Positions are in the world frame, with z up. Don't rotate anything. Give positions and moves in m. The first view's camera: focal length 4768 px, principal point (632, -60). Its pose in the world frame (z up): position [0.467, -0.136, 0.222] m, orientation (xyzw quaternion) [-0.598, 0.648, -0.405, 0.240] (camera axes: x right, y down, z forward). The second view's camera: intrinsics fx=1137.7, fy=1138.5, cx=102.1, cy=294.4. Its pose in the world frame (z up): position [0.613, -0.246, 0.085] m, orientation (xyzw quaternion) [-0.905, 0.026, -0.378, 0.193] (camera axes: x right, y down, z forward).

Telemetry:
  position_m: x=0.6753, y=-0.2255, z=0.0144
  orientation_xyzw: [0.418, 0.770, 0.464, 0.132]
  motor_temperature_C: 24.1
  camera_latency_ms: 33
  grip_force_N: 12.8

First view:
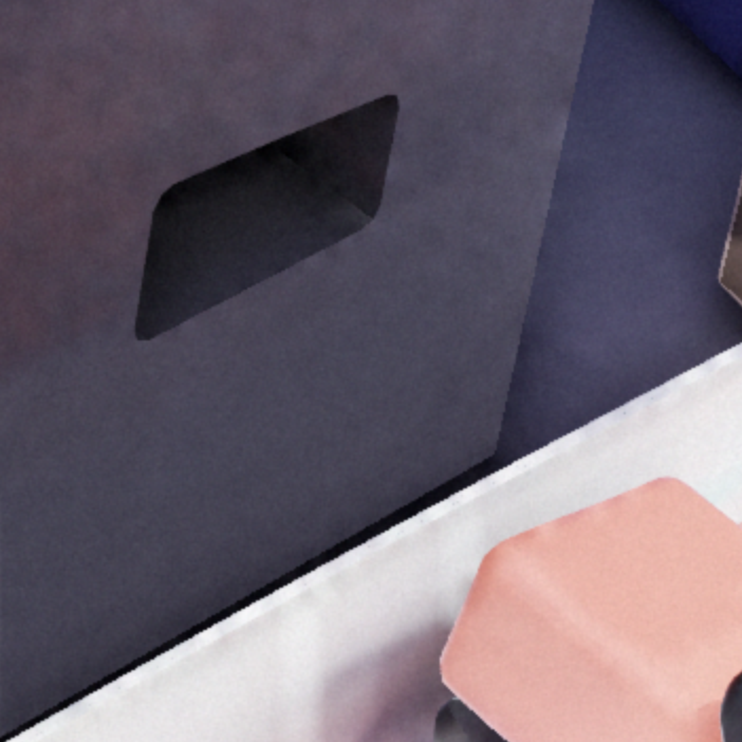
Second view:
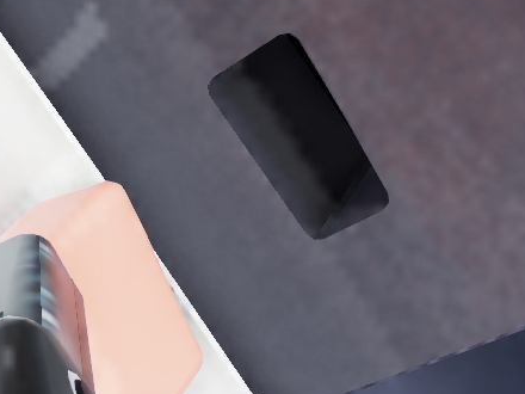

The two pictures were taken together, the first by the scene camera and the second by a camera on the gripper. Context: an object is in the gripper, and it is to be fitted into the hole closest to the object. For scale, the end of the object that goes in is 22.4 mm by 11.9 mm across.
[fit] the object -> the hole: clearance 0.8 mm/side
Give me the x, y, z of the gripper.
x=0.6753, y=-0.2255, z=0.0144
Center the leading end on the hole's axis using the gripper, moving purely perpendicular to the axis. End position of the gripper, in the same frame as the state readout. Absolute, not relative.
x=0.6769, y=-0.2275, z=0.0229
